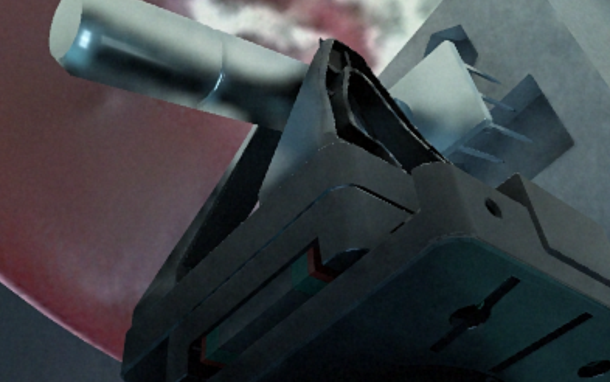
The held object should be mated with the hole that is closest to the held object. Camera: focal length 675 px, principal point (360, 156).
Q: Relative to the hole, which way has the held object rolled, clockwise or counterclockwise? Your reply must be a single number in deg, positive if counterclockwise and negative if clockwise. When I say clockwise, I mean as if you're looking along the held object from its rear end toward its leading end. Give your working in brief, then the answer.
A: Across its leading end, its midline runs from (414, 189) to (517, 111)
Matched to the hole, that would run from (415, 190) to (516, 110)
So it's rolled about 1° clockwise
Answer: -1

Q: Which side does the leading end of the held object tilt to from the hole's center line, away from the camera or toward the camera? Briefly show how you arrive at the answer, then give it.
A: Leading end at (463, 152)
50 mm back along its center line: (363, 120)
If it were straight, that would be at (350, 144)
The difference has a component of 9.6 px toward the camera
At about 2.25 px/mm, that's 9.6 / 2.25 = 4.3 mm
Its rear end leans asin(4.3 / 50) = 5° that way, so its leading end points away from the camera
Answer: Away

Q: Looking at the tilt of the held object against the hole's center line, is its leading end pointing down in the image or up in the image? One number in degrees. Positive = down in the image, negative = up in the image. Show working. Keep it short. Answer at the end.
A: Leading end at (463, 152)
50 mm back along its center line: (363, 120)
If it were straight, that would be at (350, 144)
The difference has a component of 24.7 px up in the image
At about 3.48 px/mm, that's 24.7 / 3.48 = 7.1 mm
Its rear end leans asin(7.1 / 50) = 8° that way, so its leading end points down in the image
Answer: 8

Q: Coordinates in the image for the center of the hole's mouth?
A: (498, 154)

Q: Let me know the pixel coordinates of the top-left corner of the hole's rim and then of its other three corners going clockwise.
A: (435, 162), (530, 72), (575, 143), (469, 230)

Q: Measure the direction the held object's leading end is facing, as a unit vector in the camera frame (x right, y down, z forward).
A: [0.68, 0.18, 0.71]

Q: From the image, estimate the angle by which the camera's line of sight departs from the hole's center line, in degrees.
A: 38

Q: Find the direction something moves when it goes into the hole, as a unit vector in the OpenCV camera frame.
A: [0.76, 0.04, 0.65]

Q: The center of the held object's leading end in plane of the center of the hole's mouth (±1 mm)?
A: No

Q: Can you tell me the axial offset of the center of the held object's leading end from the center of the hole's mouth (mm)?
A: 19.0

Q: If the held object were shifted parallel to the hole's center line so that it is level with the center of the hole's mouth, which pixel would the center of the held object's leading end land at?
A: (498, 154)

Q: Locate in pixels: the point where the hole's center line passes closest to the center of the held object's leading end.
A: (463, 151)
